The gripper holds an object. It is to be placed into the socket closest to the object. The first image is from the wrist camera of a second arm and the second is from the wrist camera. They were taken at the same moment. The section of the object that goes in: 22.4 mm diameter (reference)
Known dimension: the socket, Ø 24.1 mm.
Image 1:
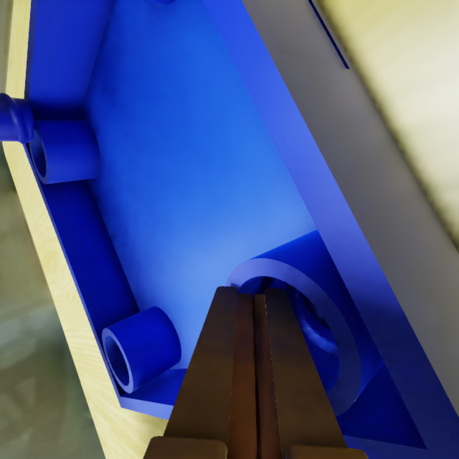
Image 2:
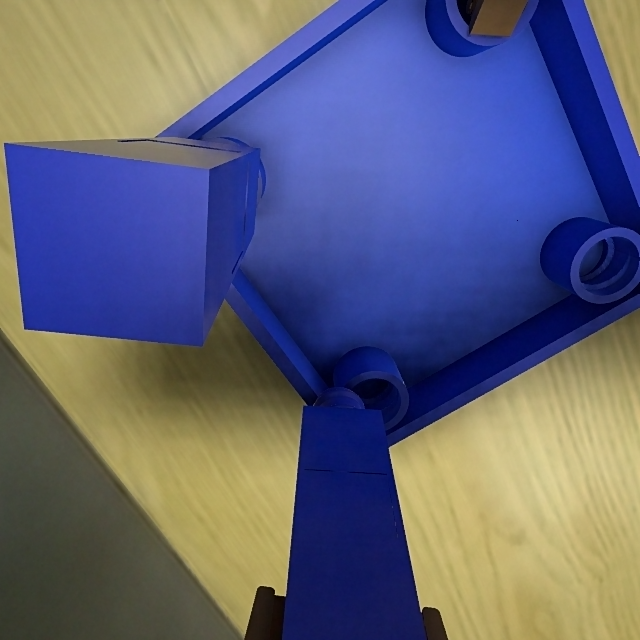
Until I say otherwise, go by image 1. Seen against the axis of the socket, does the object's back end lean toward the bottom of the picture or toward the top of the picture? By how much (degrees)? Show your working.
Leading end at (28, 121)
10 mm back along its center line: (3, 119)
If it were straight, that would be at (4, 121)
The difference has a component of 1.6 px toward the top of the picture
At about 2.3 px/mm, that's 1.6 / 2.3 = 0.7 mm
Its back end leans asin(0.7 / 10) = 4° that way, so its leading end points toward the bottom of the picture
Answer: 4 deg up
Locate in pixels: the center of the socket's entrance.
(37, 153)
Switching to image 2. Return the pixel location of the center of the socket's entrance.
(373, 403)
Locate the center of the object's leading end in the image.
(338, 406)
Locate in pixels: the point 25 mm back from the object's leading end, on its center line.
(339, 440)
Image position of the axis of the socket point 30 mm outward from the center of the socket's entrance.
(386, 444)
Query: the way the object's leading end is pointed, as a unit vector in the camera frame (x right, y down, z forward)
[0.01, -0.36, 0.93]
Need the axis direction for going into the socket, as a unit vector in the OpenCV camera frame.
[-0.05, -0.37, 0.93]
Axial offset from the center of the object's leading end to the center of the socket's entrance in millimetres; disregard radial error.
0.8 mm
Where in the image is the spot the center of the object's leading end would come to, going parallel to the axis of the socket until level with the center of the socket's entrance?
(338, 405)
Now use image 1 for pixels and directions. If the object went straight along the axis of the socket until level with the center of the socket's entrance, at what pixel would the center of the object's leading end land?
(30, 121)
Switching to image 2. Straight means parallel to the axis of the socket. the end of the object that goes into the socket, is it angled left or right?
right
